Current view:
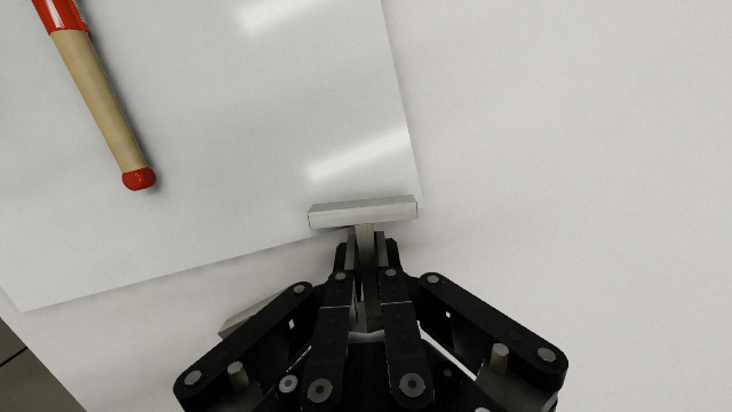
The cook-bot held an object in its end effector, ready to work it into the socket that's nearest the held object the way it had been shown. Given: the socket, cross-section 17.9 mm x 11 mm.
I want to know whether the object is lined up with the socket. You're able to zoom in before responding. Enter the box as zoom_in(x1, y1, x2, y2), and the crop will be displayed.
zoom_in(290, 190, 430, 330)
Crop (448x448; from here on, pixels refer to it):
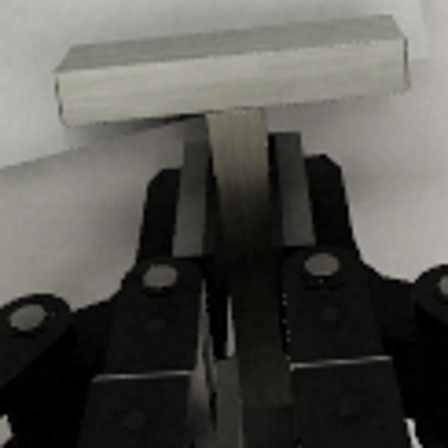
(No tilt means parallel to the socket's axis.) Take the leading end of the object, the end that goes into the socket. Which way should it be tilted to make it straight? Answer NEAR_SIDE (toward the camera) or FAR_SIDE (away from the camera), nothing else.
FAR_SIDE
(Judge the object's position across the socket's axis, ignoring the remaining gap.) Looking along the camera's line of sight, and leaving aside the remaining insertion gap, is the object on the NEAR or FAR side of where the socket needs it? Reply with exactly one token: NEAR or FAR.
FAR
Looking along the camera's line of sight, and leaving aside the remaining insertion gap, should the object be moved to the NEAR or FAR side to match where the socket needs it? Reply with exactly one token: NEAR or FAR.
NEAR
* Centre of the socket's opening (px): (268, 426)
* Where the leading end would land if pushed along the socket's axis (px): (268, 412)
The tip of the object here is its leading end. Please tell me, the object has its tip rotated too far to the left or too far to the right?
Too far to the right.
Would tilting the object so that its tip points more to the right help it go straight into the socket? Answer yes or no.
no
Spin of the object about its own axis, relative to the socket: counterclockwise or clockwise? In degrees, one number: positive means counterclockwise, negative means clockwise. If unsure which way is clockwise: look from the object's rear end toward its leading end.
0
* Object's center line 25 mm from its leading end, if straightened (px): (263, 270)
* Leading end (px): (267, 381)
